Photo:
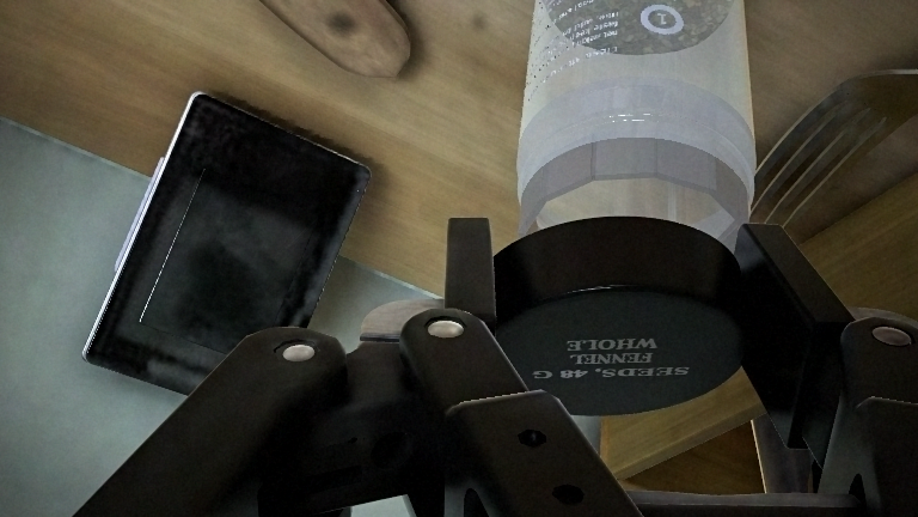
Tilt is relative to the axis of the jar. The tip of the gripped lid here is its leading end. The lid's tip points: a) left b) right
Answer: a
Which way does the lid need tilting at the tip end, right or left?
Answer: Right
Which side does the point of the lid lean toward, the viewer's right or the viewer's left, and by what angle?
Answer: The viewer's left, 6°
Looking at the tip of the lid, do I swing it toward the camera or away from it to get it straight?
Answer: Away
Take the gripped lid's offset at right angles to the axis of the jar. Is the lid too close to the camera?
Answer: No.
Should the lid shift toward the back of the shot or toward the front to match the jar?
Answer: Toward the front
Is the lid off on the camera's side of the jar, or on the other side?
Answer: the other side
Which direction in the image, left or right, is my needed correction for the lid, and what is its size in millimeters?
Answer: Right, 4.6 mm
